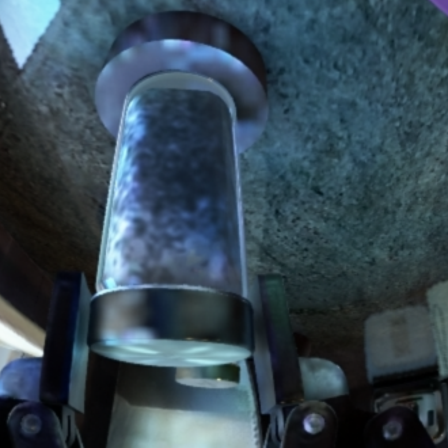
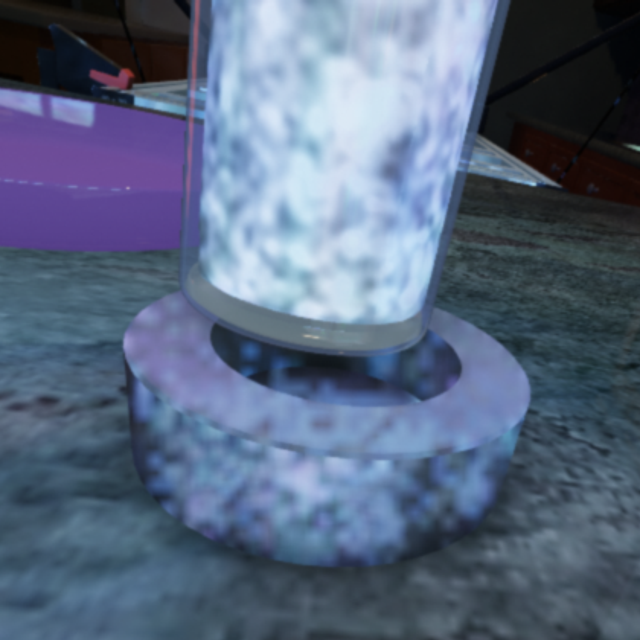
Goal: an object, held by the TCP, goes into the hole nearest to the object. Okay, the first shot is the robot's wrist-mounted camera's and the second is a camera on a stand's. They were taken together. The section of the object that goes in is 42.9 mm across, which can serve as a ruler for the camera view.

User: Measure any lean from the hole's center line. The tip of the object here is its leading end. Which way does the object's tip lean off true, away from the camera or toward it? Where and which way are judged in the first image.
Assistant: Toward
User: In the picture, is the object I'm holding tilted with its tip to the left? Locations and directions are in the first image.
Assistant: Yes
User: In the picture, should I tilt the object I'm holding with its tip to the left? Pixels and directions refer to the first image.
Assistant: No
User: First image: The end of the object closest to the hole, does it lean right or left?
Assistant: It leans left.
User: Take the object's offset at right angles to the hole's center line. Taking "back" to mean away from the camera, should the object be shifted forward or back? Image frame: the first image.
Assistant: back
